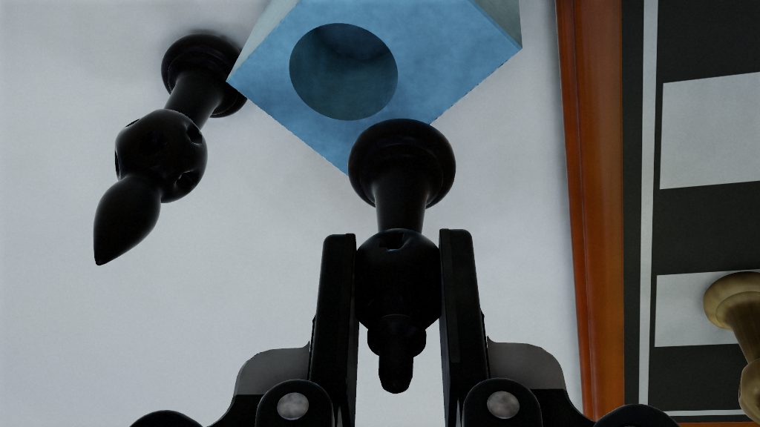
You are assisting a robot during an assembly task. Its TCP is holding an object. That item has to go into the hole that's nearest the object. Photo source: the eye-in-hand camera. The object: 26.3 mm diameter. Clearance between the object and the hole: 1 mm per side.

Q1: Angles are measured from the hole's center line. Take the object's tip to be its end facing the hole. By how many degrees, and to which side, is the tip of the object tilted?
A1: 4° to the left
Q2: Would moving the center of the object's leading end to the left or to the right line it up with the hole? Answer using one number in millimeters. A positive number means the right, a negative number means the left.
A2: -18.9
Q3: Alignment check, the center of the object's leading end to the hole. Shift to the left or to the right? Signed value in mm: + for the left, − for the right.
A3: 18.9
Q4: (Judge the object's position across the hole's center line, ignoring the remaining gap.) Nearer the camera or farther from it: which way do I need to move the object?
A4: Nearer the camera.
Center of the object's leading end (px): (401, 160)
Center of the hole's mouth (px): (343, 74)
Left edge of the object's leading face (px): (349, 151)
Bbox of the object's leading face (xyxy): [349, 116, 454, 200]
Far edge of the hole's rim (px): (335, 119)
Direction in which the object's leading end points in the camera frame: [0.04, -0.65, 0.76]
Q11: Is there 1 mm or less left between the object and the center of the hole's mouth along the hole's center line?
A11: No
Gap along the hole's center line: 19.6 mm
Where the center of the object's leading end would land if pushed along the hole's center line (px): (408, 116)
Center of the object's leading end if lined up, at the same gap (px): (331, 115)
